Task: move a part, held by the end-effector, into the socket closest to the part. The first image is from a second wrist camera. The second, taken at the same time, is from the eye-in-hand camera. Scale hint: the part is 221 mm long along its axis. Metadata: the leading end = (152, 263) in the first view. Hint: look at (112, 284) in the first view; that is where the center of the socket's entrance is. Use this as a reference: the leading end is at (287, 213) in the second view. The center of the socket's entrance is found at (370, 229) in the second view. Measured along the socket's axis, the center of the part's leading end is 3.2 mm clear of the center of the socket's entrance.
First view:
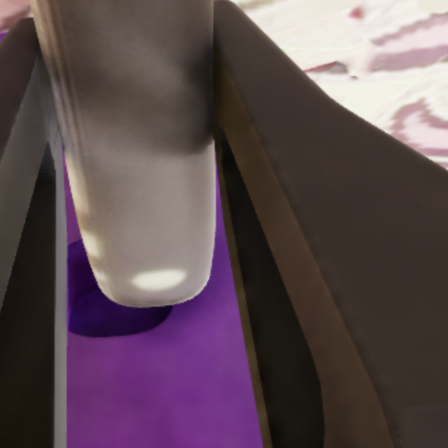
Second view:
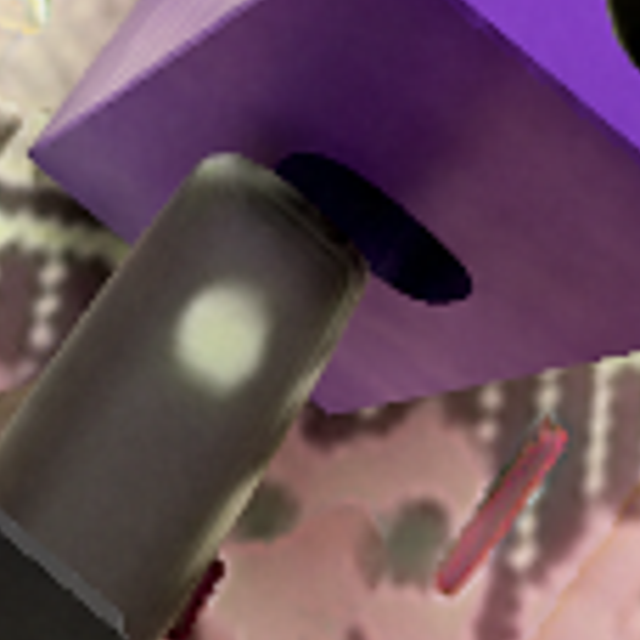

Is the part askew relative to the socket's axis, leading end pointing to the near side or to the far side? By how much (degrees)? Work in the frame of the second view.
Near side, 0.8°

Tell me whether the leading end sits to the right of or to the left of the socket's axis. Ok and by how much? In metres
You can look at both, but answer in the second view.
Left, 0.0071 m

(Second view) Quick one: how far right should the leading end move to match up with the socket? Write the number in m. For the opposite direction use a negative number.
0.0071

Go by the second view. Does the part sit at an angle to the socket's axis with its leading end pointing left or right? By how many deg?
Right, 0.5°
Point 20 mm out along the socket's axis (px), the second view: (251, 428)
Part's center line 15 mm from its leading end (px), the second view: (193, 359)
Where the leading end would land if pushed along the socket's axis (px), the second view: (306, 183)
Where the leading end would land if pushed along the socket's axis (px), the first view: (153, 269)
